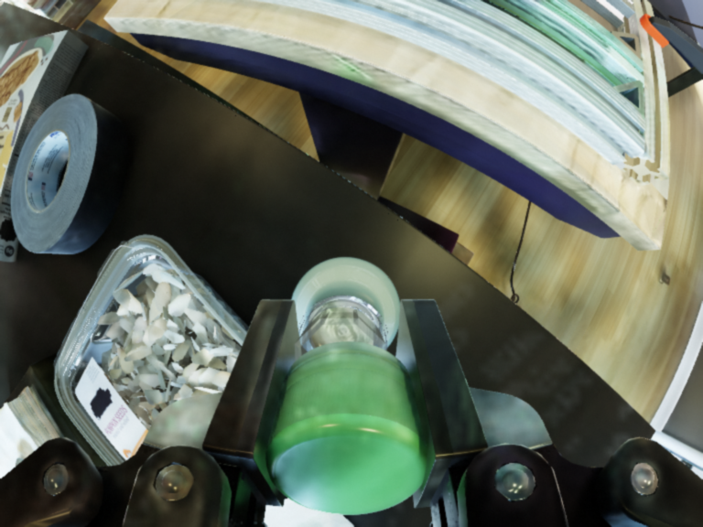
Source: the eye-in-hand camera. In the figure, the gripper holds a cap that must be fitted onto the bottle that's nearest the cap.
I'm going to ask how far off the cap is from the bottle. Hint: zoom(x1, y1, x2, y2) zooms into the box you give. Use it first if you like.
zoom(220, 200, 510, 490)
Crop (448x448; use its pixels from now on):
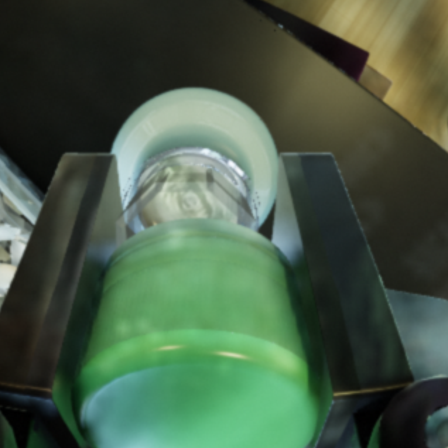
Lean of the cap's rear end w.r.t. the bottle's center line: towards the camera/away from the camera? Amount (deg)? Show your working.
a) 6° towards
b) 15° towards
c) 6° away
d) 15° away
If it were straight, the cap would be seen about 24° from end-on
It's seen about 39° from end-on
Its rear end leans 39 - 24 = 15° away from the camera, so its leading end points towards the camera
=> d
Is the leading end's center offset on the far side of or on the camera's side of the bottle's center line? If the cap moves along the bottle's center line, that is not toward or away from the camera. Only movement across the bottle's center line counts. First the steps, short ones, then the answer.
Leading end at [198, 302], bottle at [185, 250]
Gap along the axis ≈ 7.2 mm
Pushed straight on, it lands at [198, 282]
Its miss has a component of 31.4 px away from the camera
Scale that way ≈ 6.61 px/mm
Offset = 31.4 / 6.61 = 4.8 mm
=> Far side
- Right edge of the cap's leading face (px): [298, 304]
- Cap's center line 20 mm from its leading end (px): [196, 429]
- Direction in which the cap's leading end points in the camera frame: [0.00, -0.25, 0.97]
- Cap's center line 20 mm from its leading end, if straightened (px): [196, 391]
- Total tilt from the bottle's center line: 15°
